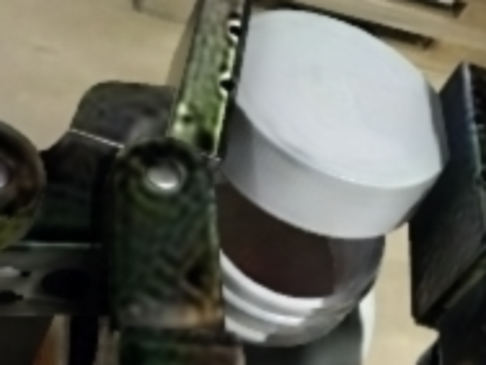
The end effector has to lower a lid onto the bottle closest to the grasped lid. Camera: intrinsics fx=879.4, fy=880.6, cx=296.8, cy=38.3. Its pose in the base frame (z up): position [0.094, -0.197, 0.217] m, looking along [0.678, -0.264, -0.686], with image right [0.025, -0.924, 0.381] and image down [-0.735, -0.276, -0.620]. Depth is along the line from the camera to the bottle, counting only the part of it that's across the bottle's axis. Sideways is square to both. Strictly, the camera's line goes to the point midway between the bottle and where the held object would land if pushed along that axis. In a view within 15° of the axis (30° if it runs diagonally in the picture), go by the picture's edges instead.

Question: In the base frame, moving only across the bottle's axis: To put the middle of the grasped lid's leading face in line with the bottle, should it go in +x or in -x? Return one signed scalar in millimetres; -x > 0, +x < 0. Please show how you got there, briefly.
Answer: Move right ≈ 4.0 mm, along [-0.48, -0.88, 0.00]
Move away from the camera ≈ -4.5 mm, along [0.88, -0.48, 0.00]
x: 4.0 × -0.48 + -4.5 × 0.88 = -5.9 mm
=> +5.9
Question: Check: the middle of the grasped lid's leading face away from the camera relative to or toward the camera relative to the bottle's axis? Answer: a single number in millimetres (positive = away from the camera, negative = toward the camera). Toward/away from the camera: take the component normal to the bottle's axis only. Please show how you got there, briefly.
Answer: Bottom at (311, 141), bottle at (292, 207)
Gap along the axis ≈ 11.1 mm
Pushed straight on, it lands at (286, 176)
Its miss has a component of 21.1 px away from the camera
Scale that way ≈ 4.7 px/mm
Offset = 21.1 / 4.7 = 4.5 mm
=> +4.5
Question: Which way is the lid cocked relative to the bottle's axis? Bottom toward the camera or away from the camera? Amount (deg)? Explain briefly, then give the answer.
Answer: If it were straight, the lid would be seen about 42° from end-on
It's seen about 52° from end-on
Its top leans 52 - 42 = 10° away from the camera, so its bottom points toward the camera
=> toward, 10°
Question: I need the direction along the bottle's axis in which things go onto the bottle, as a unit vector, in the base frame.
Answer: [0.00, 0.00, -1.00]
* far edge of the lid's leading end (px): (355, 88)
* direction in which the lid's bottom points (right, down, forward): [-0.38, 0.76, 0.54]
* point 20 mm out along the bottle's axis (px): (342, 142)
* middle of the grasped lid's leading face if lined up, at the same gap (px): (319, 173)
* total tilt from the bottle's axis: 12°
